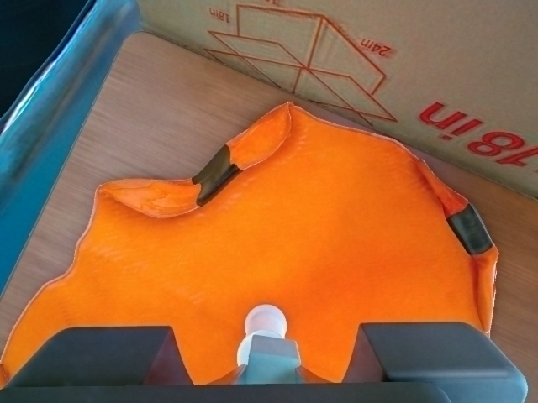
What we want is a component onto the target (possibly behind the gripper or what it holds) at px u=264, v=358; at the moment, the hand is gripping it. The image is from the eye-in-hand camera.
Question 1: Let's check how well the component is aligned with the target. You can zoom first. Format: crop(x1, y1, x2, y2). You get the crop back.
crop(200, 263, 340, 403)
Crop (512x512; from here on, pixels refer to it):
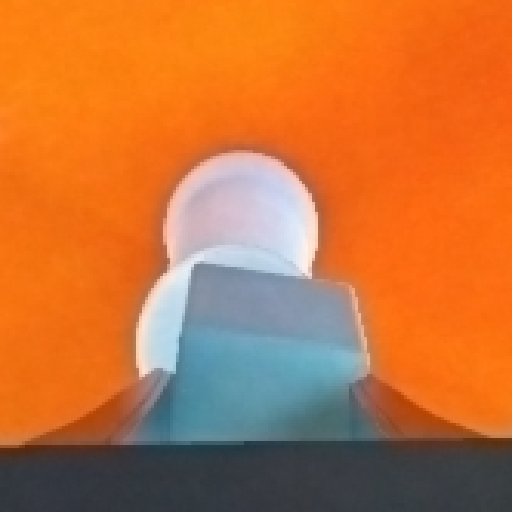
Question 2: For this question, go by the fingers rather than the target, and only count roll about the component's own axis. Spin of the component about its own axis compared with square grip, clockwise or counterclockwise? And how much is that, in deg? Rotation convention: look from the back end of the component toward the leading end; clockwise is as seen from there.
clockwise, 9°
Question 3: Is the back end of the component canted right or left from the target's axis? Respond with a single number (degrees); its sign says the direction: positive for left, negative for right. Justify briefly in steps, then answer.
Leading end at [261, 351]
20 mm back along its center line: [262, 423]
If it were straight, that would be at [262, 427]
The difference has a component of 0.1 px left
At about 7.91 px/mm, that's 0.1 / 7.91 = 0.0 mm
Its back end leans asin(0.0 / 20) = 0° that way
Answer: 0
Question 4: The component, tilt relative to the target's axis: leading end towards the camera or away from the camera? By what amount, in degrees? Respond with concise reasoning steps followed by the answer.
If it were straight, the component would be seen about 25° from end-on
It's seen about 24° from end-on
Its back end leans 25 - 24 = 1° towards the camera, so its leading end points away from the camera
Answer: away, 1°
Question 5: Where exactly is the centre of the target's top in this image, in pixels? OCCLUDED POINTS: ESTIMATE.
[235, 349]
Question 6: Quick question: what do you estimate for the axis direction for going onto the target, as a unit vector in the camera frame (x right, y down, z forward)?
[0.00, 0.07, 1.00]
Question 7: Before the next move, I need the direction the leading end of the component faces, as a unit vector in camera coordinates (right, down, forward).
[0.00, 0.09, 1.00]
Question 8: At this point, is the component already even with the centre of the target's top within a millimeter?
yes
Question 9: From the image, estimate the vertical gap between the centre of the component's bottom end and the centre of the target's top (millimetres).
0.5 mm
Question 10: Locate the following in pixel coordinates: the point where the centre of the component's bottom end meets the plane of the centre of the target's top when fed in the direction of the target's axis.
[261, 349]
